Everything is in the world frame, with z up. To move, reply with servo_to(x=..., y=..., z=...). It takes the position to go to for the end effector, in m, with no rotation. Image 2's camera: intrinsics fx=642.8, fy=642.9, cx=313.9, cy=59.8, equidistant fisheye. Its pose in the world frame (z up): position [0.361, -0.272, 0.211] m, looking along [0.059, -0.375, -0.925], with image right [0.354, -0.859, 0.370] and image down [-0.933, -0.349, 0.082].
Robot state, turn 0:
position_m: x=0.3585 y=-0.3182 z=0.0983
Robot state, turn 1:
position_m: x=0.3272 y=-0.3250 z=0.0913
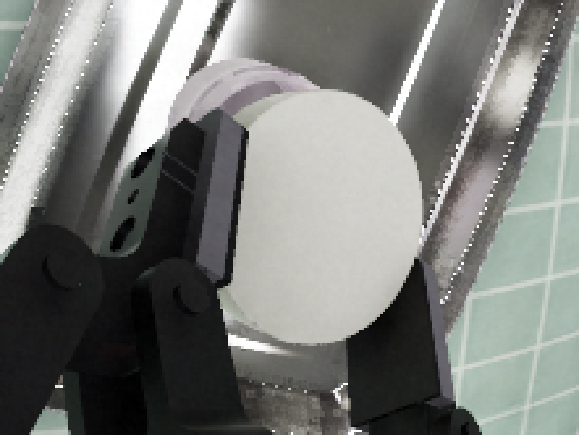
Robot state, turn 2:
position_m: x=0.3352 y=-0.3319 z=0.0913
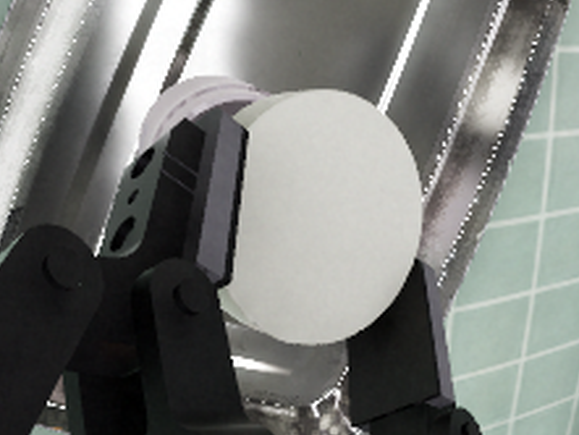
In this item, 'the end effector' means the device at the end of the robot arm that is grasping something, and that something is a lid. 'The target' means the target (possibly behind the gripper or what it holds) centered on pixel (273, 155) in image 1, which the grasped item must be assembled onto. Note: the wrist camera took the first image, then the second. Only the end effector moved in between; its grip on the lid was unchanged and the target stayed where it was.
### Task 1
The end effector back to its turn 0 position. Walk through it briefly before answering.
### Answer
Now at x=0.3352 y=-0.3319 z=0.0913
Move by x=0.0233 y=0.0137 z=0.0070
x: 0.3352 + 0.0233 = 0.3585
y: -0.3319 + 0.0137 = -0.3182
z: 0.0913 + 0.0070 = 0.0983
Answer: servo_to(x=0.3585, y=-0.3182, z=0.0983)
